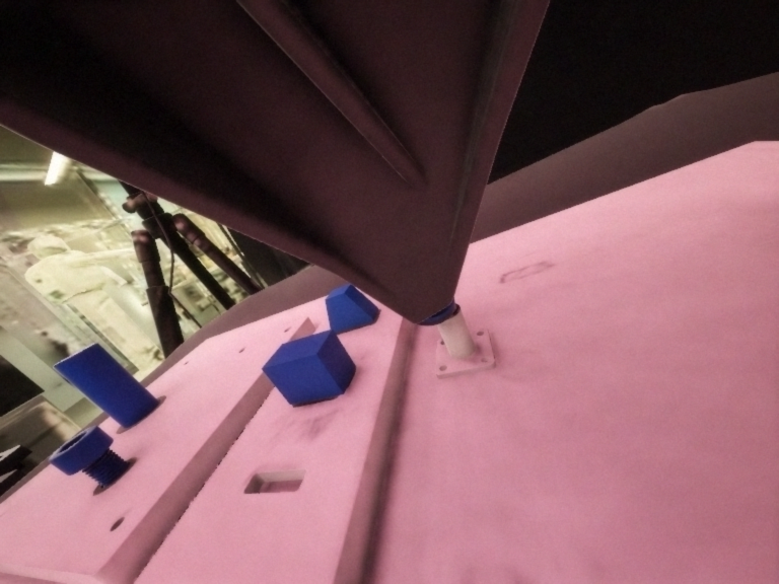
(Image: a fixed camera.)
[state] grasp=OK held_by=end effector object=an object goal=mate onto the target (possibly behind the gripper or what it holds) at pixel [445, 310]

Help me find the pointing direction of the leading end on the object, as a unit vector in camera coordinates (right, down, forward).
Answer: [0.27, 0.74, 0.62]
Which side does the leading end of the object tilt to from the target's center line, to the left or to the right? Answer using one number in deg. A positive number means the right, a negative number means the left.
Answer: -8
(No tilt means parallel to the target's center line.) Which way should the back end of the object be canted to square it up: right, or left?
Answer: It should be canted left.
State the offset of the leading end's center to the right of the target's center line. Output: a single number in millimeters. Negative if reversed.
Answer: -3.8
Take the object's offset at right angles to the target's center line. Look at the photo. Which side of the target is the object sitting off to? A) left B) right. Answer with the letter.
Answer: A
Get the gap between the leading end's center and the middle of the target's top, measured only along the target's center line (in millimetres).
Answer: 2.2 mm
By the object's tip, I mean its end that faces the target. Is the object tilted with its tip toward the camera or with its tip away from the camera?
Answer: It's tilted 17° with its tip away from the camera.
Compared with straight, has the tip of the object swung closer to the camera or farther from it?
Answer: farther
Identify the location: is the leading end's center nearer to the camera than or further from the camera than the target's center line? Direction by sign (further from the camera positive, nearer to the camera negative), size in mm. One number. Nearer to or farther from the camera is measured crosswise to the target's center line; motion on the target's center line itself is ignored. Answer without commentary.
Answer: 0.7
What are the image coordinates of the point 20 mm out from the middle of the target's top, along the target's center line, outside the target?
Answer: [419, 249]
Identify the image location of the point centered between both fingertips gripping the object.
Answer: [429, 291]
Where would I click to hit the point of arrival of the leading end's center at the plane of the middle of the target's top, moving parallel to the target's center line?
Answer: [433, 314]
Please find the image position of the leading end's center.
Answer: [430, 308]
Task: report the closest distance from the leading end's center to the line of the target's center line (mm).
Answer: 3.8 mm
